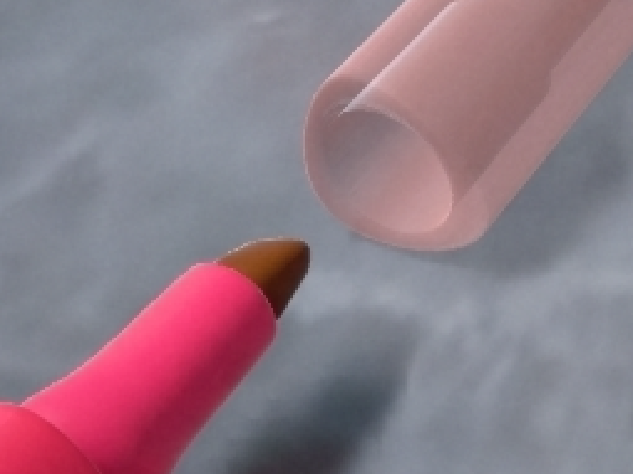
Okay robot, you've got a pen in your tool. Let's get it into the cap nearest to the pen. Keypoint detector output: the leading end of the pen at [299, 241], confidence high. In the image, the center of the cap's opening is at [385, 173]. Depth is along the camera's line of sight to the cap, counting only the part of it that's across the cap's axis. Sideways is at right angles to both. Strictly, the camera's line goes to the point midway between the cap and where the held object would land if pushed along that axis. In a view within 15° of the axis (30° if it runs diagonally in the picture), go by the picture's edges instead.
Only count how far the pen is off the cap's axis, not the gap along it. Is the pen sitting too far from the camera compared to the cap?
No

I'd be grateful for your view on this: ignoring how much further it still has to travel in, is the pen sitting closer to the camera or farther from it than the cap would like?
closer

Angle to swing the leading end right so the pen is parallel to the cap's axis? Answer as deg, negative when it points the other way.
-1

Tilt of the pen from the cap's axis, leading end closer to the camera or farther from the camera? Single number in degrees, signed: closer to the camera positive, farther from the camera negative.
0

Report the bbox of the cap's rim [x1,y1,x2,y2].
[323, 112, 449, 232]

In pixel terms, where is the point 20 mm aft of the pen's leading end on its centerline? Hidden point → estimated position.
[119, 432]

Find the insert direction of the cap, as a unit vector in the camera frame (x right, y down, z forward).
[0.47, -0.59, 0.66]

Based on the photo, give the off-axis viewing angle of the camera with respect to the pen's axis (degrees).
54 deg

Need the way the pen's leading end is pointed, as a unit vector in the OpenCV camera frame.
[0.47, -0.58, 0.66]

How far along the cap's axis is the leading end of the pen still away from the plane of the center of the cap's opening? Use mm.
10.8 mm

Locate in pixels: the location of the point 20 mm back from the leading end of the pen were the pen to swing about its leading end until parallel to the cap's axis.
[121, 434]

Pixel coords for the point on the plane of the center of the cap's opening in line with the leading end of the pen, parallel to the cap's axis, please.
[382, 150]

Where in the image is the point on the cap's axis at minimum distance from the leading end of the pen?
[303, 264]
